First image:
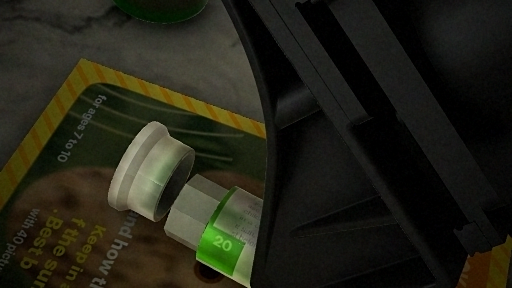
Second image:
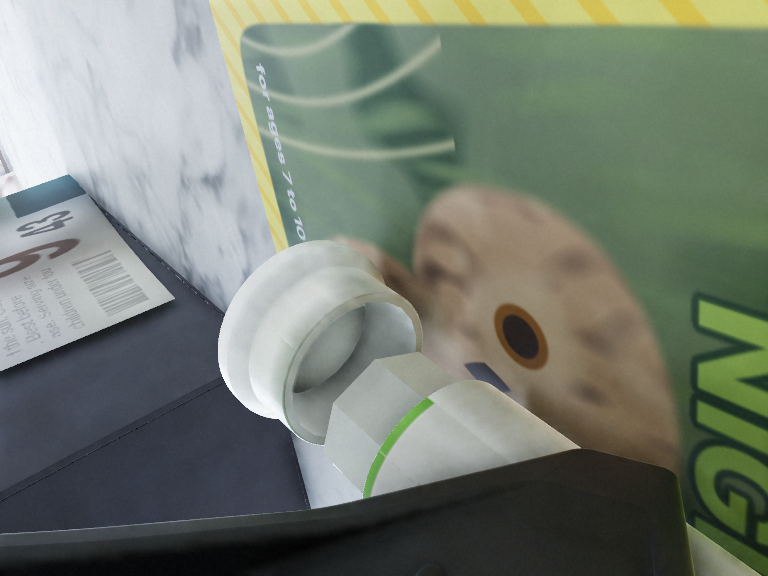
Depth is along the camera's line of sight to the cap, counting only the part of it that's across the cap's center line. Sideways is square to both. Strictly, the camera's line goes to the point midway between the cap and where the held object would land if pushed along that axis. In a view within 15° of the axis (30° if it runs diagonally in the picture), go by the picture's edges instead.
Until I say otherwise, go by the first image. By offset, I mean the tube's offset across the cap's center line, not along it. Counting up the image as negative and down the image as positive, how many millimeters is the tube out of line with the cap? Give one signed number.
+4.6 mm
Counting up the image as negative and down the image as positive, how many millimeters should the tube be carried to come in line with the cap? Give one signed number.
-4.6 mm
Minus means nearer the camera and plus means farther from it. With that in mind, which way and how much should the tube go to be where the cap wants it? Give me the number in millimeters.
+3.3 mm
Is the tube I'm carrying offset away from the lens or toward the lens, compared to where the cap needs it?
It's offset toward the lens.
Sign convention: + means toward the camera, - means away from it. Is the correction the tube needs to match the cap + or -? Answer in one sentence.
The correction is -.
